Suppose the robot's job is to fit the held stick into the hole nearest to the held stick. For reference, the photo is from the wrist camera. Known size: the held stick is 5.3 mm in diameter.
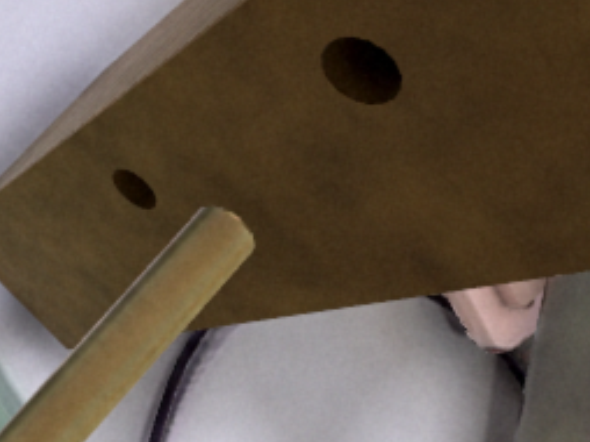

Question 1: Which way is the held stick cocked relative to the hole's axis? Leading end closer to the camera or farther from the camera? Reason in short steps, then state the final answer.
If it were straight, the held stick would be seen about 61° from end-on
It's seen about 65° from end-on
Its back end leans 65 - 61 = 4° farther from the camera, so its leading end points closer to the camera
Final answer: closer

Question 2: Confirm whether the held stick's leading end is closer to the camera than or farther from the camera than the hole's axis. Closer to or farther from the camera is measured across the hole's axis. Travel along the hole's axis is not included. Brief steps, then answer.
Leading end at [230, 225], hole at [360, 71]
Gap along the axis ≈ 16.3 mm
Pushed straight in, it lands at [342, 96]
Its miss has a component of 31.1 px farther from the camera
Scale that way ≈ 8.3 px/mm
Offset = 31.1 / 8.3 = 3.7 mm
Final answer: farther

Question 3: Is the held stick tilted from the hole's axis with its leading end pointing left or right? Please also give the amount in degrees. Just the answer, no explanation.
right, 1°
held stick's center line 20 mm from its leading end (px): [70, 404]
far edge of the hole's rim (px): [341, 93]
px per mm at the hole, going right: 12.4
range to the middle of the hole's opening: 8.4 cm
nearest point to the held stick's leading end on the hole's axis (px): [243, 205]
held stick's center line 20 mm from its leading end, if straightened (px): [75, 403]
